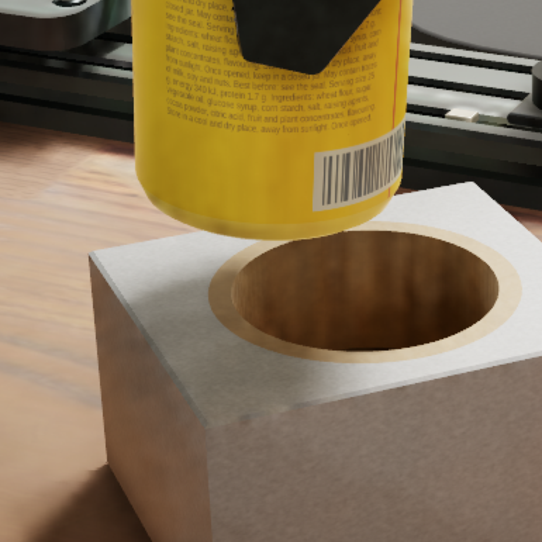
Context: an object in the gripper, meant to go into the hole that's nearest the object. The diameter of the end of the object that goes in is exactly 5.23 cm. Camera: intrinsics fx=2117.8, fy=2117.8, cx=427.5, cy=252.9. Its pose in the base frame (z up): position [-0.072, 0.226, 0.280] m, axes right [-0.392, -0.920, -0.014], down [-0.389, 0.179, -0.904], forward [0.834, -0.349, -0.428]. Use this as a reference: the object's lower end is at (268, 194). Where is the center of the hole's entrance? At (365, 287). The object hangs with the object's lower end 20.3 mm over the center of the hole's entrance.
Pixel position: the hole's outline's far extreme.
(360, 230)

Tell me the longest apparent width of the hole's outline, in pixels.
267 px

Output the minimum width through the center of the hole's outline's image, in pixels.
121 px

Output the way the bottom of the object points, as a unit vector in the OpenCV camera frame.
[-0.05, 0.91, 0.41]

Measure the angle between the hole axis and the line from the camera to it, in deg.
63.8 deg

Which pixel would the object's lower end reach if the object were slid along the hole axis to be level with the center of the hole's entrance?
(273, 289)

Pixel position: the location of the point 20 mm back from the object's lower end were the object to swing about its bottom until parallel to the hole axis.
(263, 96)

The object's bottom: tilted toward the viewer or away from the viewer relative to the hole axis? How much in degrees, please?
Toward, 0.6 deg

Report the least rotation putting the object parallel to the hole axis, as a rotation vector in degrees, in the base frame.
[-4, 1, 0]

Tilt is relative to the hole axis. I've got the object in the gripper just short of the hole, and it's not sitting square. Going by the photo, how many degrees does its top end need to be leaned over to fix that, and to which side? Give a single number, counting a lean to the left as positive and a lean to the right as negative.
3.7°

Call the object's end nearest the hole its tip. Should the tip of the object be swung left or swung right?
It should be swung right.

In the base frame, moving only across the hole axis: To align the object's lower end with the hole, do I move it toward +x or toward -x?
-x

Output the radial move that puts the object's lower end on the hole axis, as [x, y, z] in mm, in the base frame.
[-6.5, -16.7, 0.0]
